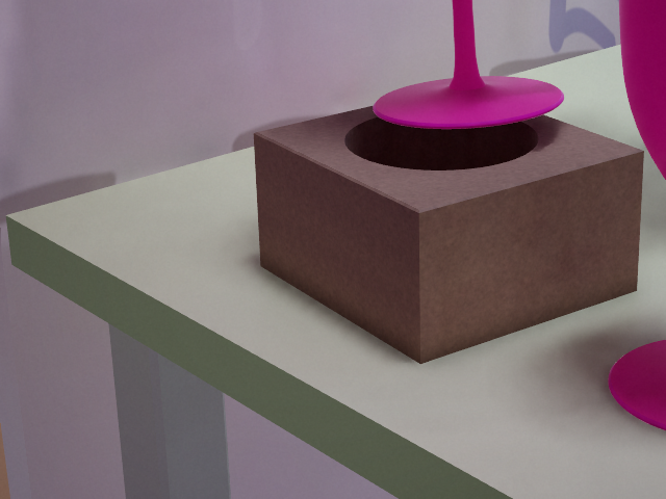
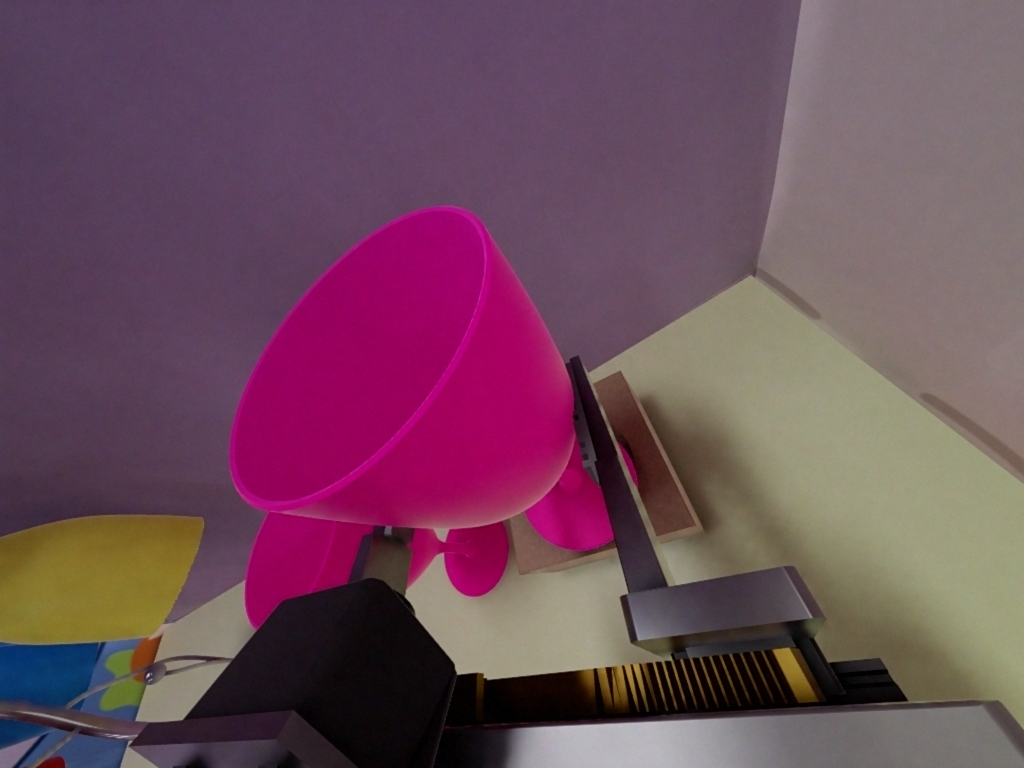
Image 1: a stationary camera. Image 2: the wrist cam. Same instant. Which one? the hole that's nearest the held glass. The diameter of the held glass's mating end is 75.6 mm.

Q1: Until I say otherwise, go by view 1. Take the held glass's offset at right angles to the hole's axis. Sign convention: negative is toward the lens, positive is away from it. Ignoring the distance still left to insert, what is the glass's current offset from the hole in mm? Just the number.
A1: 7.3

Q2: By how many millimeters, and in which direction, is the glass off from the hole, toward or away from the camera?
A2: 7.3 mm away from the camera

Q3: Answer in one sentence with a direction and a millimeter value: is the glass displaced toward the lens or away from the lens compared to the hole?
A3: It is displaced 7.3 mm away from the lens.

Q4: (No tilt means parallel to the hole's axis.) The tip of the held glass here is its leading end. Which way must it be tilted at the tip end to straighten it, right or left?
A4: left

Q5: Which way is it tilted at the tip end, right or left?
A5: right

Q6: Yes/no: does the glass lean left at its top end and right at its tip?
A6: yes

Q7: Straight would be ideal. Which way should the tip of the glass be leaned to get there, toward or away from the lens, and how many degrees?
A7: Away from the lens, 3°

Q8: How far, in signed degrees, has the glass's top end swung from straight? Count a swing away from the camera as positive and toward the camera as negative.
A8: +3°

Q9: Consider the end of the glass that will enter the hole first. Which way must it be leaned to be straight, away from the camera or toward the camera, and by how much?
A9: Away from the camera, 3°

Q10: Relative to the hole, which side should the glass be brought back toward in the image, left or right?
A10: Left

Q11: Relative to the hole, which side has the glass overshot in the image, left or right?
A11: Right
